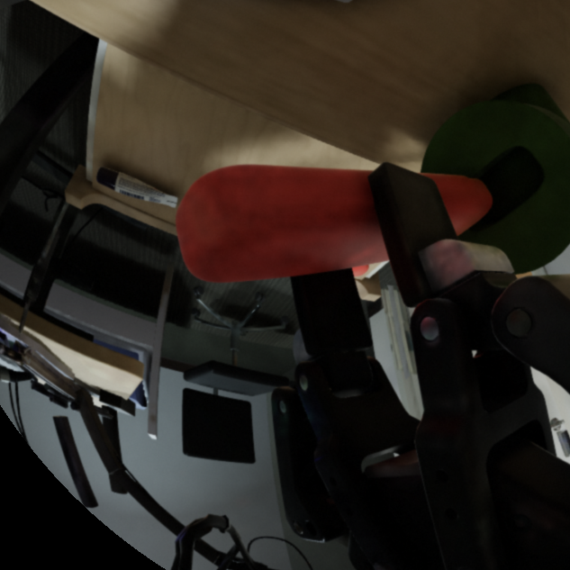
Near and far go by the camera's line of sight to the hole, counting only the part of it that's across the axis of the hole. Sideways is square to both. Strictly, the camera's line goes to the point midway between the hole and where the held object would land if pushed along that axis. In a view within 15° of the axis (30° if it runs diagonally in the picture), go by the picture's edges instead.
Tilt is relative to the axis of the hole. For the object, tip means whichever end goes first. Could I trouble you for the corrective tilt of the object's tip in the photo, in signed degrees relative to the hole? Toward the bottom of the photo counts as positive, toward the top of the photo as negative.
-9°
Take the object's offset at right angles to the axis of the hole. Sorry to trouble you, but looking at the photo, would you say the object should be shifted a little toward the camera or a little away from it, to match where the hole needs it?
toward
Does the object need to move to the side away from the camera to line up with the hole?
No
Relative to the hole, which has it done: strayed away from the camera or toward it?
away
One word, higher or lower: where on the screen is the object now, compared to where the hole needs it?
lower
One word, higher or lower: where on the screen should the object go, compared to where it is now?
higher
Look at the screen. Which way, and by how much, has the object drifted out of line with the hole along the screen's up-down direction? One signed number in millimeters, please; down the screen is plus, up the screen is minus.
+2.1 mm
